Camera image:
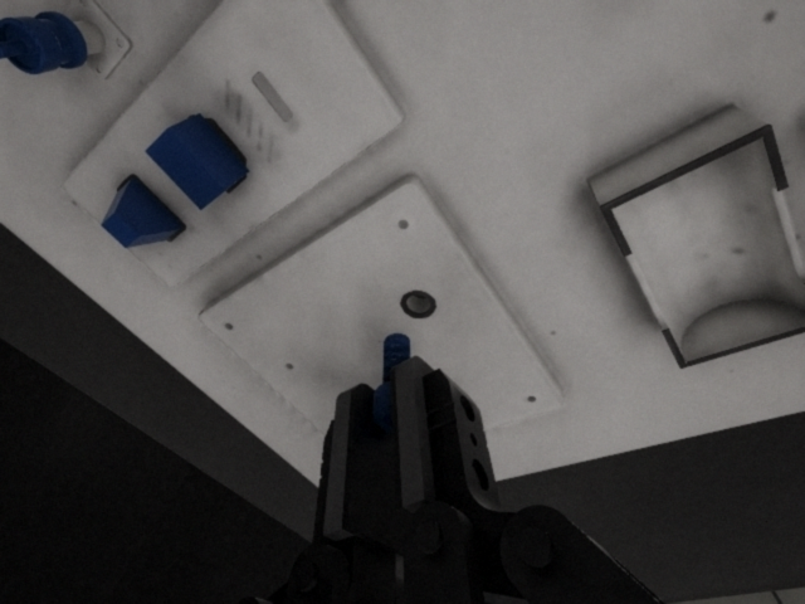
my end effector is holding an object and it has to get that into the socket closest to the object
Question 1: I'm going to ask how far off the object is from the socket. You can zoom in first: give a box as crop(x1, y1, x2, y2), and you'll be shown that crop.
crop(340, 230, 510, 400)
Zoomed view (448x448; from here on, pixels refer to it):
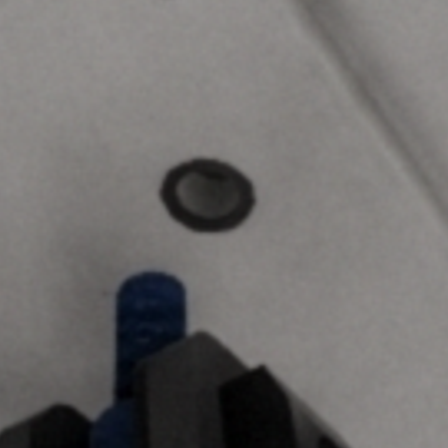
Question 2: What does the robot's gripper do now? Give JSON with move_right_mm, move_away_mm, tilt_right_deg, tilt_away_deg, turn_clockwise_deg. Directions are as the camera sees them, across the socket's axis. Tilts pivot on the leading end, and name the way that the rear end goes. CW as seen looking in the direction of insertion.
{"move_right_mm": 3.8, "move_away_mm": 6.9, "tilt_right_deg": -11, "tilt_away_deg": -1, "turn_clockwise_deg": 0}
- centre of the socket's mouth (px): (207, 196)
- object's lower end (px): (151, 293)
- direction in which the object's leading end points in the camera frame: [-0.01, -0.64, 0.77]
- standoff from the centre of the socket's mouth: 29 mm
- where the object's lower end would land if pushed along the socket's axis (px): (190, 150)
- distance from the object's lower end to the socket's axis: 8 mm
